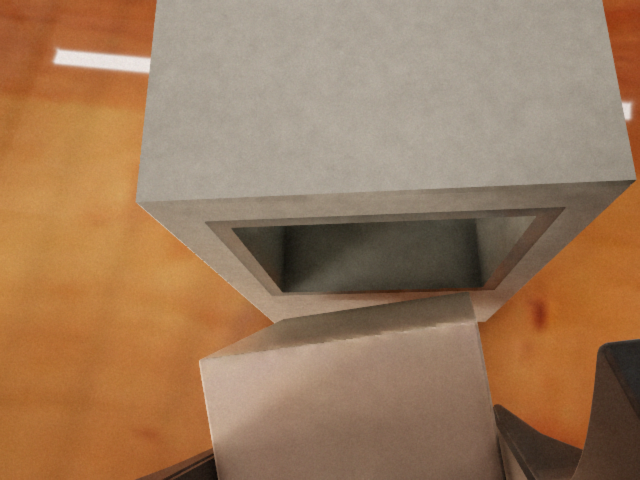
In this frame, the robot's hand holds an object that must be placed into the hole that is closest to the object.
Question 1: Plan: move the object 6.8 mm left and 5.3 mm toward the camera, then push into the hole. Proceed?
Not yet. That move goes the wrong way. Tilt the object's rear end 8° left and 17° toward the camera, pivoting on its leading end. Turn it 9° clockwise, as seen from its rear end. Shift the object 6.8 mm right and 5.3 mm toward the camera. Then slide it straight in.
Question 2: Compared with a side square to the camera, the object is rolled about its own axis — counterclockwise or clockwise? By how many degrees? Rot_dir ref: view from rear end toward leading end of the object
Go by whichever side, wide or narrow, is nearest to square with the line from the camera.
Counterclockwise, 11°
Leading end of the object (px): [354, 320]
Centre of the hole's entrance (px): [380, 263]
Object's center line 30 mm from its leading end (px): [375, 437]
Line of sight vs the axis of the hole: 75°
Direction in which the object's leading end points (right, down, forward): [-0.17, -0.98, 0.03]
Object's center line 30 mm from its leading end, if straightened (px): [357, 445]
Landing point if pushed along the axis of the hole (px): [353, 269]
